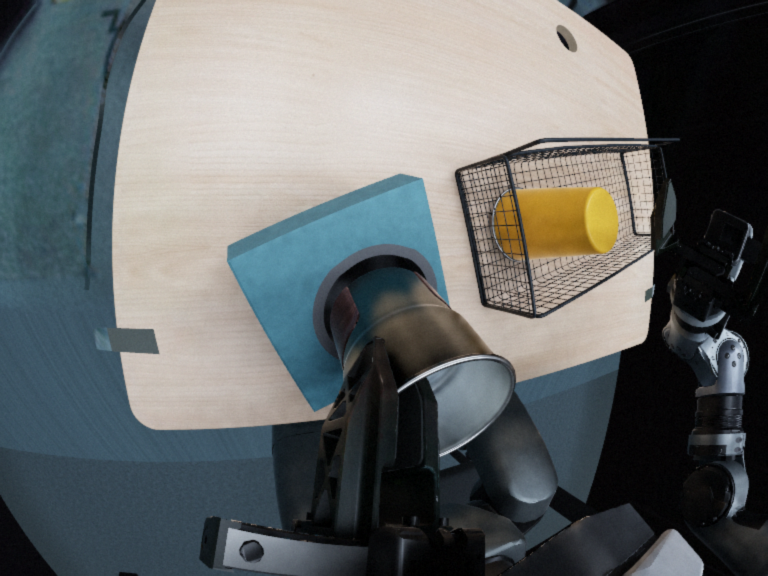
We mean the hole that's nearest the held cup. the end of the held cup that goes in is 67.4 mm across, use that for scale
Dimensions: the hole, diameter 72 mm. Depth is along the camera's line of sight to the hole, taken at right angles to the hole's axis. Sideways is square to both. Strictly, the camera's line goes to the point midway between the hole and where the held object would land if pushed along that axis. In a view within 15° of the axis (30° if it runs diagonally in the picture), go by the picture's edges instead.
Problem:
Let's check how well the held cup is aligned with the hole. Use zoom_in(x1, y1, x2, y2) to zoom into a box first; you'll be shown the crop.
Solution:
zoom_in(240, 220, 540, 520)
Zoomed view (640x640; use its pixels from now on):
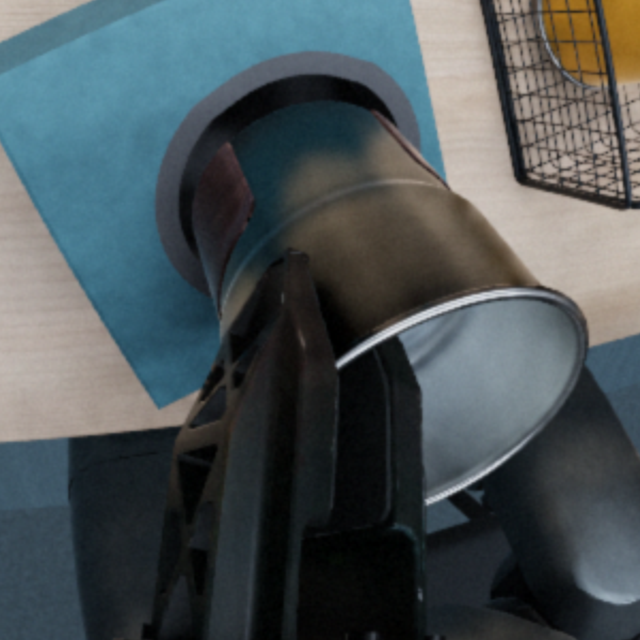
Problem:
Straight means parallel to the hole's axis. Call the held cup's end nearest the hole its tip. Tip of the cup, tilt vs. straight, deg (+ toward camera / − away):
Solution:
4°
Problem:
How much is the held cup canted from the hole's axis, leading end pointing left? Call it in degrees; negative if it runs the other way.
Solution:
-9
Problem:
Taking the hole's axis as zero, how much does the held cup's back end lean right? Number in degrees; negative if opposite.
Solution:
-9
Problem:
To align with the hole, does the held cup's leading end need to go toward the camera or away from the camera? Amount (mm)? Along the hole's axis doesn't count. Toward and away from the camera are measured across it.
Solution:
away, 0.6 mm
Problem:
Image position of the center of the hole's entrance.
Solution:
(297, 188)
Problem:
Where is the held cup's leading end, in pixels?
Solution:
(302, 196)
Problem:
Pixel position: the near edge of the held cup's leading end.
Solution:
(237, 126)
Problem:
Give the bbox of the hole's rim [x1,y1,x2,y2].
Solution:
[179, 75, 402, 291]
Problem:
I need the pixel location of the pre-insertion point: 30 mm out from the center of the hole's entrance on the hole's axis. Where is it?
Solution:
(343, 238)
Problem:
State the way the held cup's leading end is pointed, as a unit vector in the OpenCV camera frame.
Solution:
[-0.33, -0.52, 0.79]
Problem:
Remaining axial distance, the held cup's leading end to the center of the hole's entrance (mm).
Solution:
5.4 mm
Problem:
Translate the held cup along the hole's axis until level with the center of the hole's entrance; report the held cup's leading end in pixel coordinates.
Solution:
(295, 188)
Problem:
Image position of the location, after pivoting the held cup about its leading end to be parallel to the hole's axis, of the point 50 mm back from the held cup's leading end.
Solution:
(389, 290)
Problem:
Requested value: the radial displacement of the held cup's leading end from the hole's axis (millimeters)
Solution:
0.7 mm
